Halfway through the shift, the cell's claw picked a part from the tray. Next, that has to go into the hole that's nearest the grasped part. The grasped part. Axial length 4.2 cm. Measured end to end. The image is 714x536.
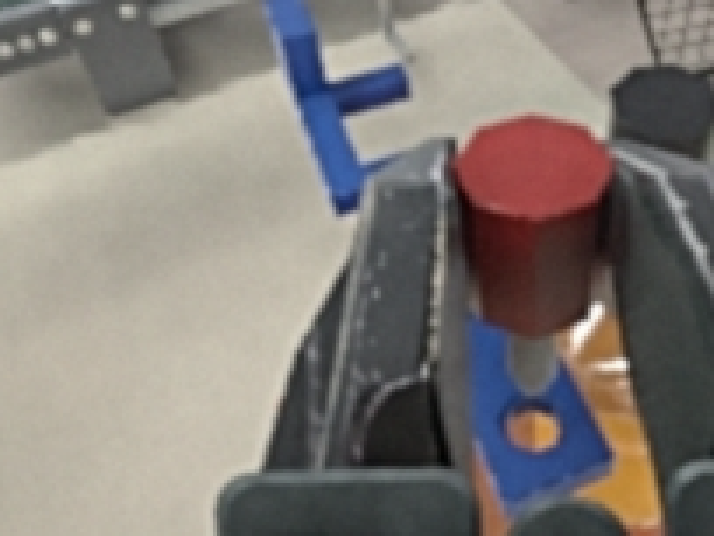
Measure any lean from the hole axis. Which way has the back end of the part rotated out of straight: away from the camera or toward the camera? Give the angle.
Away from the camera, 4.5°
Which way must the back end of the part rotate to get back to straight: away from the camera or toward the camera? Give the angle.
Toward the camera, 4.5°
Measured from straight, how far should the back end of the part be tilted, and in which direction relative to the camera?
4.5°, toward the camera
